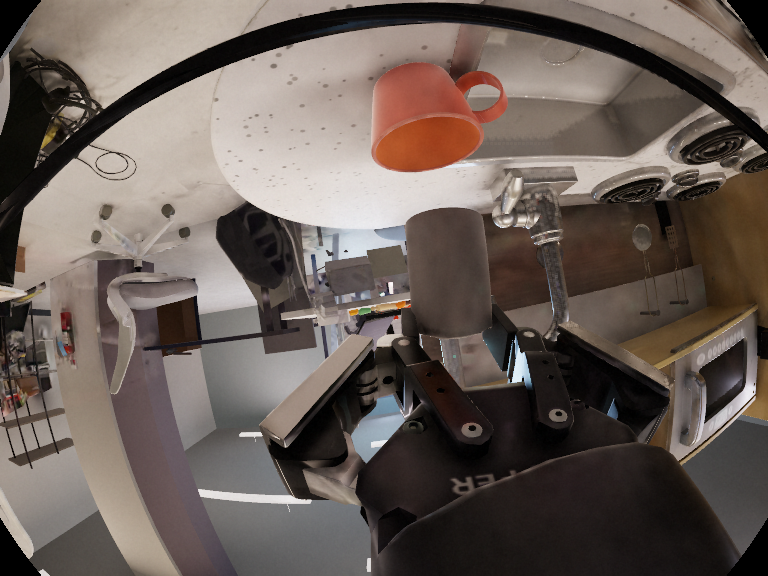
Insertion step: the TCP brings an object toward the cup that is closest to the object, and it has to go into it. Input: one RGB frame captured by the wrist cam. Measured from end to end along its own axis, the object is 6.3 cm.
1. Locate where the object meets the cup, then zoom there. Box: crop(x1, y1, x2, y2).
crop(250, 0, 640, 390)
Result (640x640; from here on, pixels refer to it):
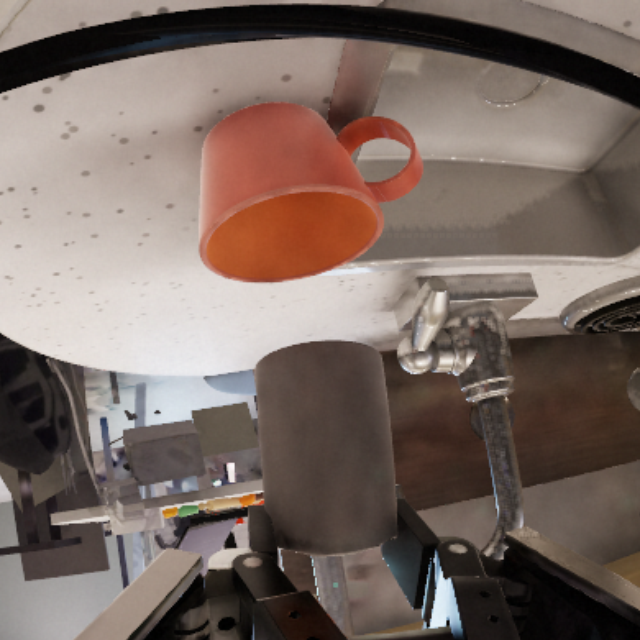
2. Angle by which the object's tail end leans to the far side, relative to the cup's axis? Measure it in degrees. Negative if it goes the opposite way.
-5
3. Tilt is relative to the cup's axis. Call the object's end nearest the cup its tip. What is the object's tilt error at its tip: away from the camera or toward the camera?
The tip is off by 5° away from the camera.
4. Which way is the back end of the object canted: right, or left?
It's canted left.
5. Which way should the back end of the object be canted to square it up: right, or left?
It should be canted right.
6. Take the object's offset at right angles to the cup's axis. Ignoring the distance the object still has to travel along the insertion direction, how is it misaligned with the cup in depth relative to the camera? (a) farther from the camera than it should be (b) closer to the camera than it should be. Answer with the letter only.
a
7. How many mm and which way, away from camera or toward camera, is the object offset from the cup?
25 mm away from the camera.
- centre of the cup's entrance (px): (293, 242)
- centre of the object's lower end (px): (318, 363)
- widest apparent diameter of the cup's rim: 173 px
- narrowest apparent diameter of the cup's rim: 83 px
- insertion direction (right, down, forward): [-0.16, -0.98, 0.08]
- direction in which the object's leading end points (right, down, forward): [-0.05, -0.99, 0.14]
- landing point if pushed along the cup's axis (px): (298, 274)
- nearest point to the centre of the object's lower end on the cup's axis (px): (317, 342)
